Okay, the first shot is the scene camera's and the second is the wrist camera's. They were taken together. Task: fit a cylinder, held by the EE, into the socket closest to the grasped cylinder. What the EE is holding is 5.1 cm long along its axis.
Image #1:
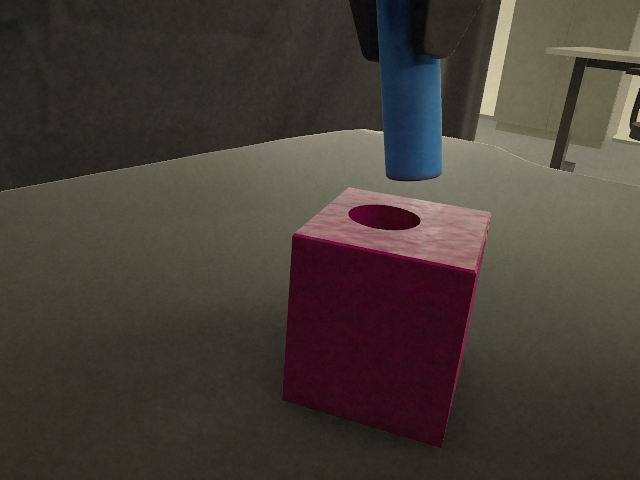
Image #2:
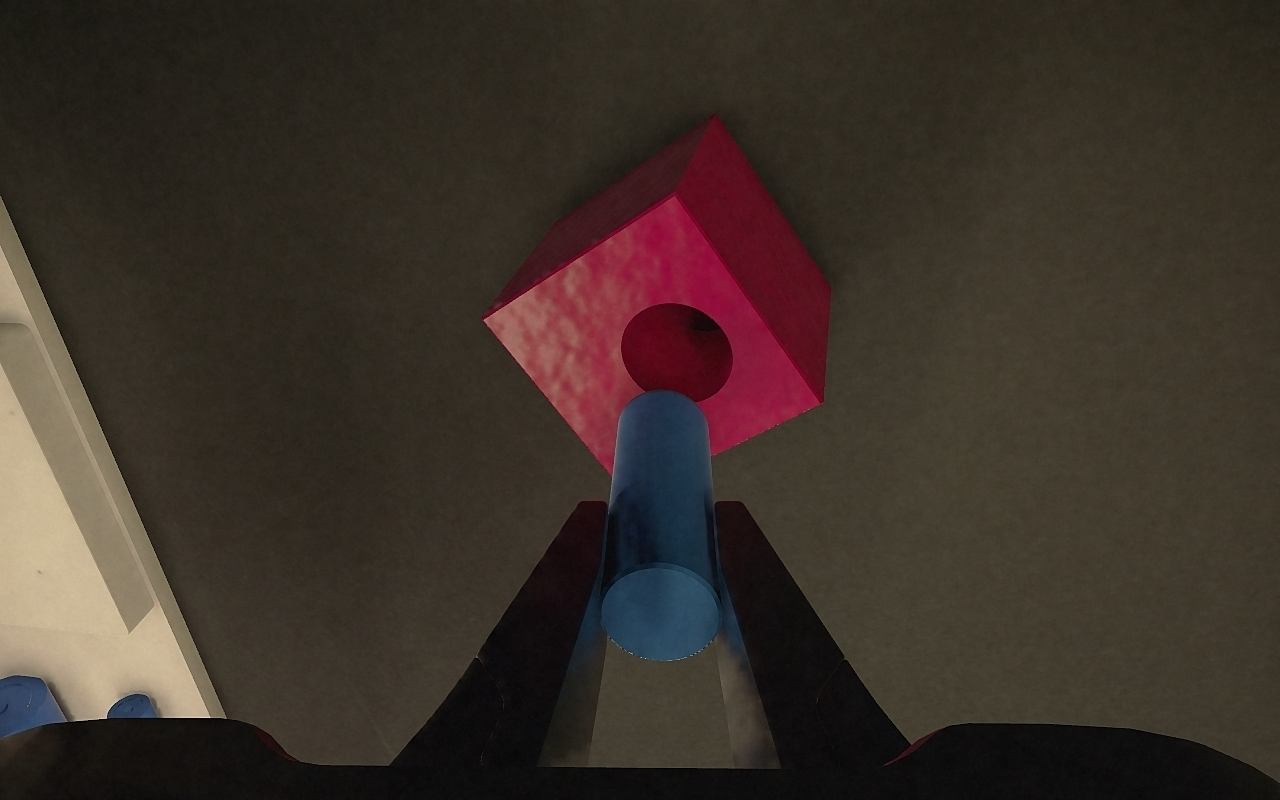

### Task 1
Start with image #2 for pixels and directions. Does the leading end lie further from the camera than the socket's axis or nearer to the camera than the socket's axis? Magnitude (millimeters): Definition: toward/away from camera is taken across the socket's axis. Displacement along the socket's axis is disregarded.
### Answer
further, 8.9 mm
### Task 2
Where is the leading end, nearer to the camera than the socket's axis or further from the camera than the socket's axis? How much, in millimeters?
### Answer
further, 8.9 mm
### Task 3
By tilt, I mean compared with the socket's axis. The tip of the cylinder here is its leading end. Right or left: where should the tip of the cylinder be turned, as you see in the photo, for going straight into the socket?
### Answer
right
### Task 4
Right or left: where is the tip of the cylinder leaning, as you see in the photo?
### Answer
left
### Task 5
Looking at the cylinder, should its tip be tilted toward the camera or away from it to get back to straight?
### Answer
toward
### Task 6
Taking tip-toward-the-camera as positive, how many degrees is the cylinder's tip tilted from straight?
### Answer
-7.2 degrees
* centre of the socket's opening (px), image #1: (384, 216)
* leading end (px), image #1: (414, 175)
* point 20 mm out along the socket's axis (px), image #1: (392, 146)
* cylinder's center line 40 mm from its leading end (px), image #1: (408, 25)
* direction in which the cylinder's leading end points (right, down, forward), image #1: [0.09, 0.95, 0.29]
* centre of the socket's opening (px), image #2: (676, 355)
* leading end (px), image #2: (663, 429)
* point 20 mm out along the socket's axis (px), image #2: (656, 412)
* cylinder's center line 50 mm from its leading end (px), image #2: (658, 611)
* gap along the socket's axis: 11.2 mm
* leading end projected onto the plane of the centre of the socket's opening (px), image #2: (673, 397)
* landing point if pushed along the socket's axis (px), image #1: (409, 213)
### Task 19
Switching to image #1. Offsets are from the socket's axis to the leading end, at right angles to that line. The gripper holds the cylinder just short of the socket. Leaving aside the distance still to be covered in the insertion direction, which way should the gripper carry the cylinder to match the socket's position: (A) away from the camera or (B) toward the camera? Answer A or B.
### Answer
B
